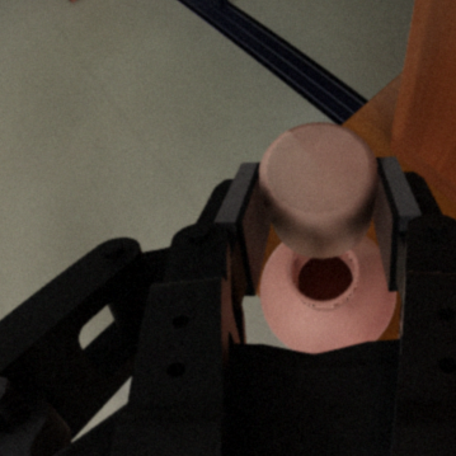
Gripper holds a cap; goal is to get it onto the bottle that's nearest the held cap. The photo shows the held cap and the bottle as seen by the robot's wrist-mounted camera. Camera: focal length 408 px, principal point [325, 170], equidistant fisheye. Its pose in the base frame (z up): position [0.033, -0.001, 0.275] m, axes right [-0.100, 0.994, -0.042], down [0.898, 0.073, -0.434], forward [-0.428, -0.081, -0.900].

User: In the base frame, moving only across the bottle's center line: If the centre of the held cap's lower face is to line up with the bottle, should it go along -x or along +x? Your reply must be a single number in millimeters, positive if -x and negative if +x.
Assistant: -12.4
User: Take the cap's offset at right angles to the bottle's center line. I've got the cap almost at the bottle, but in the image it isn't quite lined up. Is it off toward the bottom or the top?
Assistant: top
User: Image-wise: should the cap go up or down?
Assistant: Down
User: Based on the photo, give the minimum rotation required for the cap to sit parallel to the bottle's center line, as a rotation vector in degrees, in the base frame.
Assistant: [0, 5, 0]
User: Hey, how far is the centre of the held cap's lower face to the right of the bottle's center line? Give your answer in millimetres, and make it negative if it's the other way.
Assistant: +1.3
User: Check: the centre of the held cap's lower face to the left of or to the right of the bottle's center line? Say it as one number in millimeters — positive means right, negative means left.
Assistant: +1.3
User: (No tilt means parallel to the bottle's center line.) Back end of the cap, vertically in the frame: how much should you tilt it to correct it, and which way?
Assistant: 5°, down
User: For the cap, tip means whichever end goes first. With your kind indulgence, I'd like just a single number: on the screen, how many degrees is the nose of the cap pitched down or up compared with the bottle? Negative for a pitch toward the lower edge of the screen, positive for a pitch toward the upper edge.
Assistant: -5°
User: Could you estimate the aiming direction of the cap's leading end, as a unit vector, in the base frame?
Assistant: [0.09, 0.00, -1.00]
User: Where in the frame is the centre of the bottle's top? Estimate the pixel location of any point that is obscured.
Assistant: [322, 269]
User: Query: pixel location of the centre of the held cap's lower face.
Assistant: [321, 210]
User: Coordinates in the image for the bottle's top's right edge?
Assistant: [359, 268]
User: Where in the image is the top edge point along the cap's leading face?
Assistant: [321, 166]
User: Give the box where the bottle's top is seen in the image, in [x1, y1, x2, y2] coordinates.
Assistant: [286, 234, 359, 305]
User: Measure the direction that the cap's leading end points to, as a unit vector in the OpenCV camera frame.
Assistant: [0.03, 0.51, 0.86]
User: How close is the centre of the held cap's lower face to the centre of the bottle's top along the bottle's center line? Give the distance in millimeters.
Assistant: Can't tell exactly when looking along the axis: roughly 22 to 40 mm. A side view would help.
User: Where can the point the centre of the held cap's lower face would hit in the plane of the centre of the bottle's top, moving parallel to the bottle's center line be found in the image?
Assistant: [325, 240]
